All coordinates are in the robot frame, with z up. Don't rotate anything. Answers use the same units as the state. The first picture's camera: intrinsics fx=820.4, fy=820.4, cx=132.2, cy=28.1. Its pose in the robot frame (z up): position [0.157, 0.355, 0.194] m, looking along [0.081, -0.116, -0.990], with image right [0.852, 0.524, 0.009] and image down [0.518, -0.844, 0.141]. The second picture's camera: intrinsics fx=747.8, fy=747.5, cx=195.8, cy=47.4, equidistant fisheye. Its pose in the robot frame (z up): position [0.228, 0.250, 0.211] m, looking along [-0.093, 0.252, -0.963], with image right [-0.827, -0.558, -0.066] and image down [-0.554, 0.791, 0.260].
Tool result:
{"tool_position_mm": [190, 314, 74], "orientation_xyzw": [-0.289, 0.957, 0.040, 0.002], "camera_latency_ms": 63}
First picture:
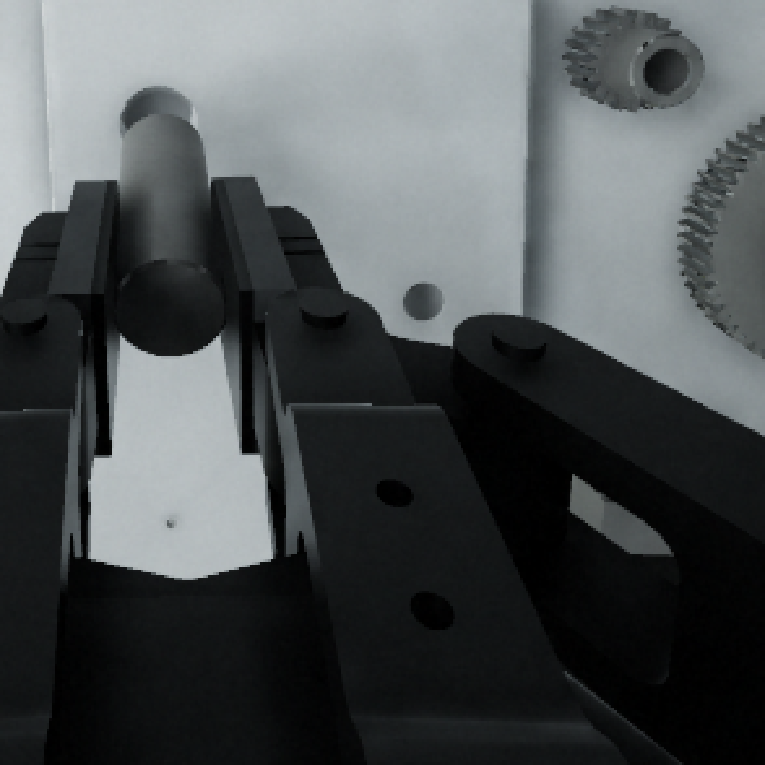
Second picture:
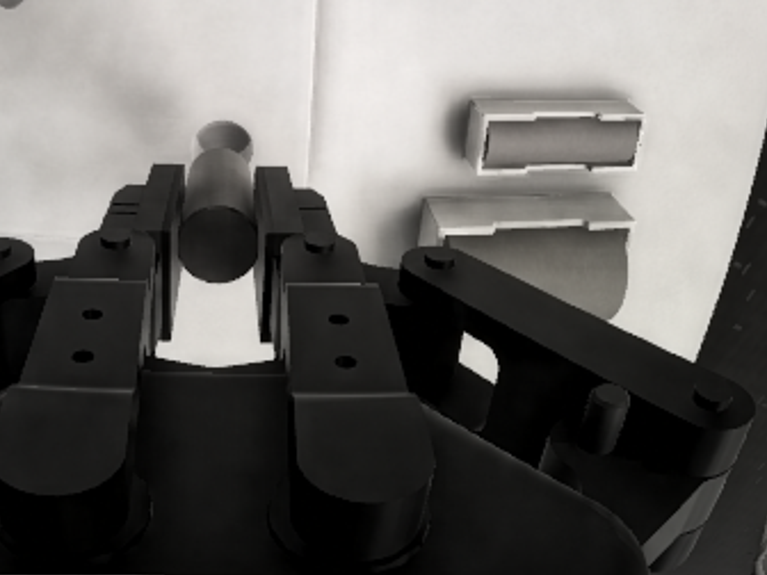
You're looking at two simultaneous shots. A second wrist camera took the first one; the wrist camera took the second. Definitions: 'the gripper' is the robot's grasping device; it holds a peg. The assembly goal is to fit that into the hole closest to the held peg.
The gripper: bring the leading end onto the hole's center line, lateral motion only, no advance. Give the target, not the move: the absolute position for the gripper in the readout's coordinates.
[190, 314, 74]
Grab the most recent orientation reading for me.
[-0.289, 0.957, 0.040, 0.002]
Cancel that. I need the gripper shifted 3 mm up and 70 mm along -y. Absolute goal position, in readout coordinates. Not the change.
[190, 244, 77]
